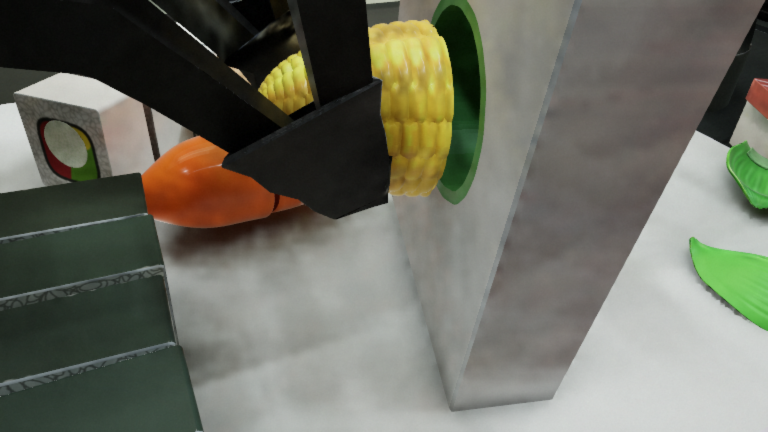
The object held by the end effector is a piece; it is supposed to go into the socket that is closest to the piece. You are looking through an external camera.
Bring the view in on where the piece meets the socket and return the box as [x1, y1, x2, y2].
[180, 0, 540, 360]
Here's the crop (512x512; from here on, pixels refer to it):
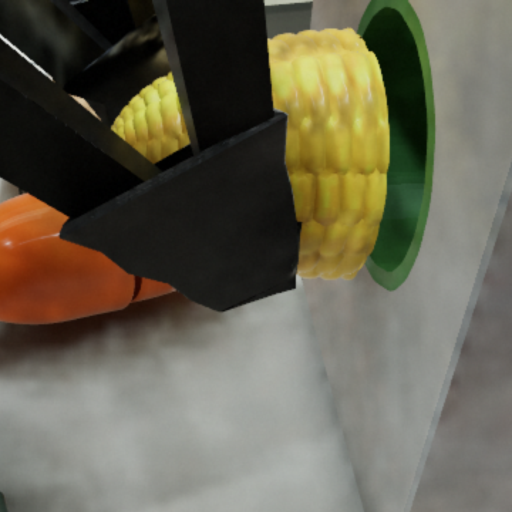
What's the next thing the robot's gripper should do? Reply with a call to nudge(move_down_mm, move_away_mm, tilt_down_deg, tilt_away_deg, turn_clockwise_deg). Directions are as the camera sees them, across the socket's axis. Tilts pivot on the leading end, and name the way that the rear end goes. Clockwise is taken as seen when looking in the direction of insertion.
nudge(-2.1, -3.7, 1, 5, 0)
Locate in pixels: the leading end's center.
(344, 154)
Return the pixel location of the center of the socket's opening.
(382, 140)
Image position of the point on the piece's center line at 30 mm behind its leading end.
(159, 155)
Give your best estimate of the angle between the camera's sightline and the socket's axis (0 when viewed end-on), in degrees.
73°
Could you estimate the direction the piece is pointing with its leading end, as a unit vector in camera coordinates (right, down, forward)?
[0.96, -0.05, 0.26]
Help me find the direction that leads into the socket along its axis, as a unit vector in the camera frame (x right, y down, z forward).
[0.98, -0.06, 0.18]
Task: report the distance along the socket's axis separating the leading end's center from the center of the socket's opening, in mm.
5.4 mm
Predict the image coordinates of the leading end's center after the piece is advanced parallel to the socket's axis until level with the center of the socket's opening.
(376, 153)
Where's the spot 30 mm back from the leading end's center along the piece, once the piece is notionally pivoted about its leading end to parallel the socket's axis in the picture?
(158, 159)
